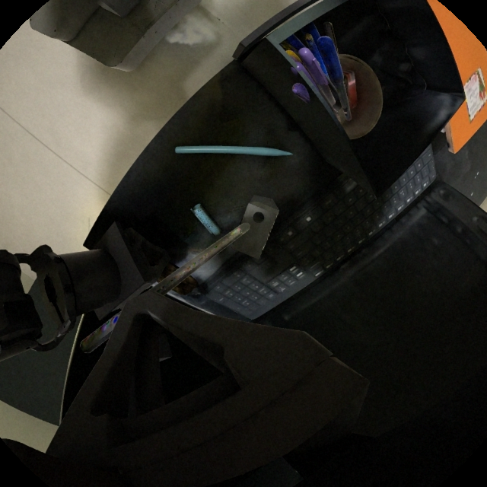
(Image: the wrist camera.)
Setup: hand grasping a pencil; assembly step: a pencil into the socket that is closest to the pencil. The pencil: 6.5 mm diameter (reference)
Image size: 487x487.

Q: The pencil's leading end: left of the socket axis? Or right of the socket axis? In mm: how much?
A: 3.7 mm left
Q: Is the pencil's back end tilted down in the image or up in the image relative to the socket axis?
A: Down
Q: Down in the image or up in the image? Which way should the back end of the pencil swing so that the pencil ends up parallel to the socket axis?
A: Up
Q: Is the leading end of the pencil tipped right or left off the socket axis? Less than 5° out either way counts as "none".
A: Right
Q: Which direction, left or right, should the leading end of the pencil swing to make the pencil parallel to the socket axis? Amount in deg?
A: 20° left
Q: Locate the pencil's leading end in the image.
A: (247,225)
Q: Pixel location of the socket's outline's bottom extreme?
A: (258,223)
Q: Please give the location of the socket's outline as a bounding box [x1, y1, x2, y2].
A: [252, 211, 264, 223]
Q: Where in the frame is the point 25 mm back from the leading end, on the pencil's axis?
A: (228,239)
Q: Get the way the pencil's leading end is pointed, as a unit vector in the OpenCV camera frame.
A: [0.52, -0.43, 0.74]
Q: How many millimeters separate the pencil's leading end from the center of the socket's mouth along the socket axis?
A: Unclear when looking along the axis: roughly 26 to 47 mm. A look from the side would settle it.
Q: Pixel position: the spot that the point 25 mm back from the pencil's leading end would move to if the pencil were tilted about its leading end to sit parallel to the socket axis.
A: (240,230)
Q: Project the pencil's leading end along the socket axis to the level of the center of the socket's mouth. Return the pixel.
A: (254,220)
